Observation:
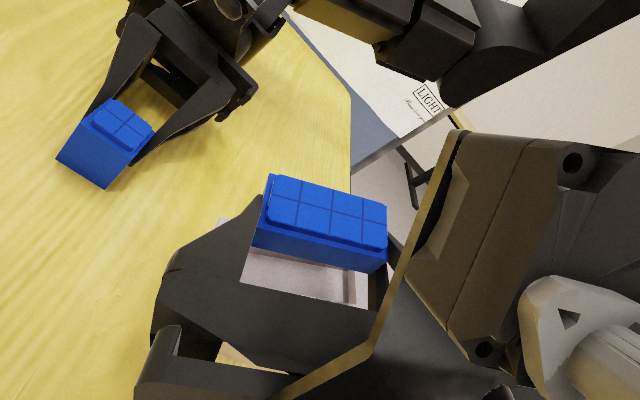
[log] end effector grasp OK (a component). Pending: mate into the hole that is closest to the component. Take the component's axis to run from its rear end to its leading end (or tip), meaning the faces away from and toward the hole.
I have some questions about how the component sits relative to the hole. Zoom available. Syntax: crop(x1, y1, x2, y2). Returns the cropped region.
crop(180, 140, 430, 390)
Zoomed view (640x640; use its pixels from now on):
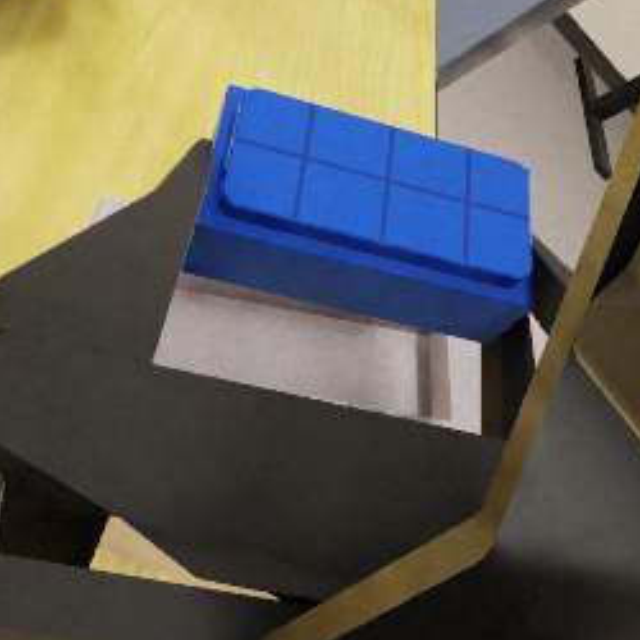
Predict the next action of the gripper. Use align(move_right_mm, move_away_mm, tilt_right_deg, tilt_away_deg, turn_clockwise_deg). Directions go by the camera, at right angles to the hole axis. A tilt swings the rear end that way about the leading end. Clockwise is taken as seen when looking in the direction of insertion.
align(-1.9, 6.3, -9, 15, 1)
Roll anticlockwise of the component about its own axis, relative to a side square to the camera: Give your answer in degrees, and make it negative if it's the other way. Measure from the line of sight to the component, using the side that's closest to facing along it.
23
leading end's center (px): (347, 239)
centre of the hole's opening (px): (309, 331)
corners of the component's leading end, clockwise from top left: (211, 137), (490, 213), (488, 345), (177, 271)
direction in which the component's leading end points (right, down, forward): [-0.32, 0.53, 0.78]
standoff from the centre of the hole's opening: 38 mm
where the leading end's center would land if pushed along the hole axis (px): (310, 353)
